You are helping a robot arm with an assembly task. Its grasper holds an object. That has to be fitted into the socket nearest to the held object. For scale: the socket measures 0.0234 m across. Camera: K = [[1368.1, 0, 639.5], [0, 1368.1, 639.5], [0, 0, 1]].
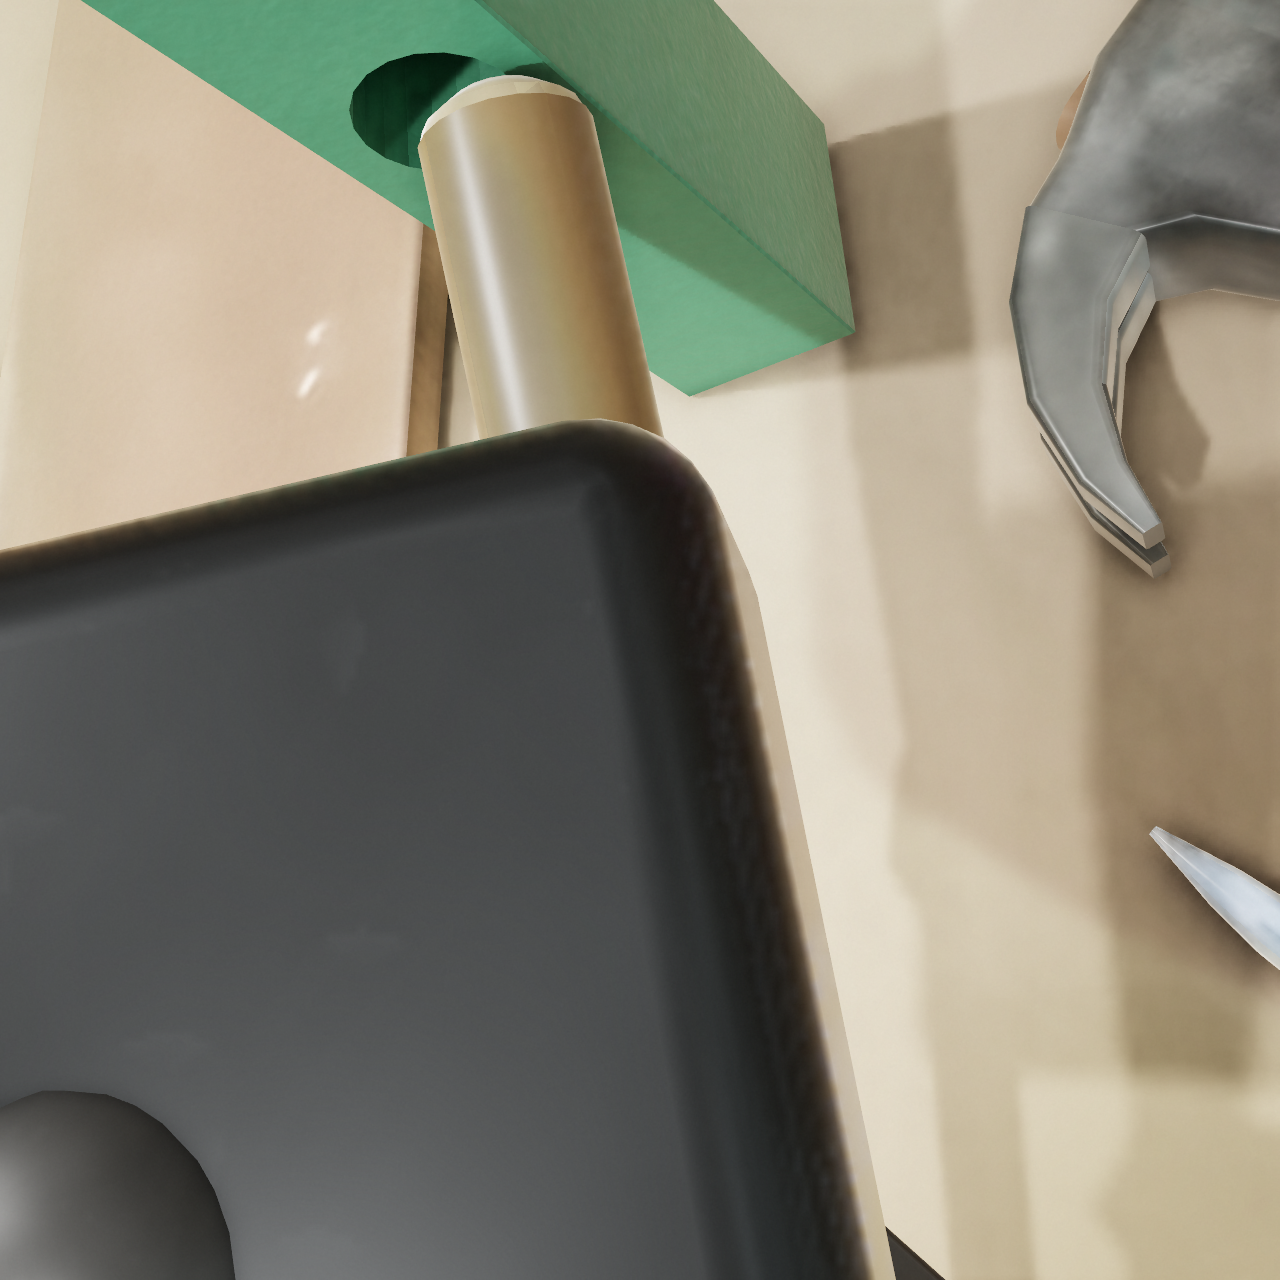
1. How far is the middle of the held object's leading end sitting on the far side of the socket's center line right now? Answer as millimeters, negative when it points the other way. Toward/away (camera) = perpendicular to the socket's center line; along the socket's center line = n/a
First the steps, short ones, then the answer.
Leading end at [497, 97], socket at [439, 115]
Gap along the axis ≈ 3.0 mm
Pushed straight in, it lands at [495, 78]
Its miss has a component of 36.0 px nearer to the camera
Scale that way ≈ 5.18 px/mm
Offset = 36.0 / 5.18 = 6.9 mm
So: -6.9
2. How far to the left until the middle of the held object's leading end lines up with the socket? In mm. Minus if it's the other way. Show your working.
Leading end at [497, 97], socket at [439, 115]
Gap along the axis ≈ 3.0 mm
Pushed straight in, it lands at [495, 78]
Its miss has a component of 58.7 px to the right
Scale that way ≈ 7.64 px/mm
Offset = 58.7 / 7.64 = 7.7 mm
So: 7.7
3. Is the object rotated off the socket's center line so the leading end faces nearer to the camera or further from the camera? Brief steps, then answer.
If it were straight, the object would be seen about 51° from end-on
It's seen about 64° from end-on
Its tail end leans 64 - 51 = 13° further from the camera, so its leading end points nearer to the camera
So: nearer
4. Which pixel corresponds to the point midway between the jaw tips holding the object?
[731, 1141]
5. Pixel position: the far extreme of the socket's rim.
[444, 170]
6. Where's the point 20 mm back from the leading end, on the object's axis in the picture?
[529, 245]
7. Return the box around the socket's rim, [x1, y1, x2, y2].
[350, 53, 526, 170]
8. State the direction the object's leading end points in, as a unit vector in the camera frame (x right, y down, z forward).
[-0.21, -0.97, 0.06]
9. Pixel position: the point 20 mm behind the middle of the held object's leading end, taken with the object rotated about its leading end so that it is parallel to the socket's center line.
[506, 231]
